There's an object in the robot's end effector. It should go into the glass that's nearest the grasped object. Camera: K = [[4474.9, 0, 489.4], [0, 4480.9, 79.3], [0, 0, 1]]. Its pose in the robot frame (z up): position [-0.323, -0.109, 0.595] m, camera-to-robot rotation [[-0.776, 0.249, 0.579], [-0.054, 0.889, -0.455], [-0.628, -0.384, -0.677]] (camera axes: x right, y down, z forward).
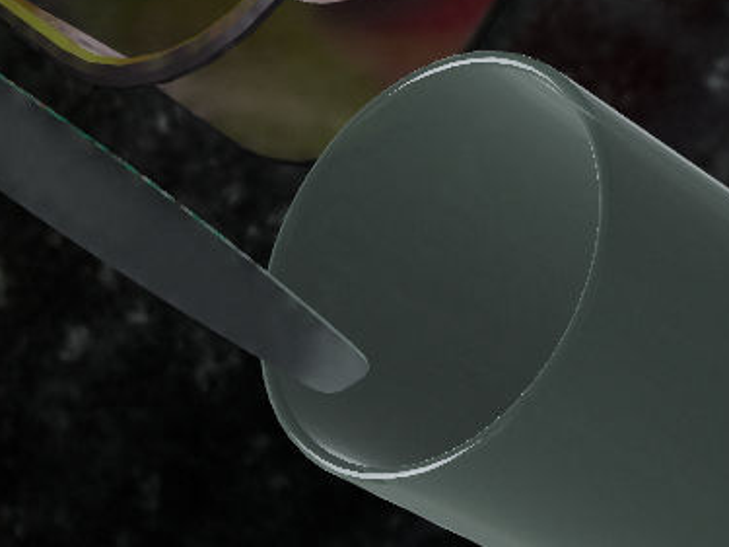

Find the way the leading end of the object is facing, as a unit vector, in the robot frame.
[0.00, 0.09, -1.00]
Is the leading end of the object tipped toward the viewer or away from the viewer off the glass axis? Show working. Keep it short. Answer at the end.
If it were straight, the object would be seen about 47° from end-on
It's seen about 50° from end-on
Its tail end leans 50 - 47 = 3° away from the viewer, so its leading end points toward the viewer
=> Toward
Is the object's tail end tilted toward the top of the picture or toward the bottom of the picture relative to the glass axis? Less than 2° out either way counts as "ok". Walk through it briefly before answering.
Leading end at [353, 381]
50 mm back along its center line: [121, 227]
If it were straight, that would be at [116, 257]
The difference has a component of 28.0 px toward the top of the picture
At about 7.32 px/mm, that's 28.0 / 7.32 = 3.8 mm
Its tail end leans asin(3.8 / 50) = 4° that way, so its leading end points toward the bottom of the picture
=> Up
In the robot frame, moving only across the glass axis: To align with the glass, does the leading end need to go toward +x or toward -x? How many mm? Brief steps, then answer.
Move toward the bottom of the picture ≈ -20.4 mm, along [0.55, 0.83, 0.00]
Move away from the viewer ≈ 1.0 mm, along [0.83, -0.55, 0.00]
x: -20.4 × 0.55 + 1.0 × 0.83 = -10.4 mm
=> -x, 10.4 mm
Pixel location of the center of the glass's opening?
[429, 261]
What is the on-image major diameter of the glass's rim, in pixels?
430 px
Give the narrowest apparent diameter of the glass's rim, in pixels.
290 px
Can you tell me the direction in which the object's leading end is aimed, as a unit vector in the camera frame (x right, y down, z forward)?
[0.62, 0.46, 0.63]
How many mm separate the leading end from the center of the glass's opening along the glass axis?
2.9 mm
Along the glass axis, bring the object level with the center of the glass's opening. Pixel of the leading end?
[366, 388]
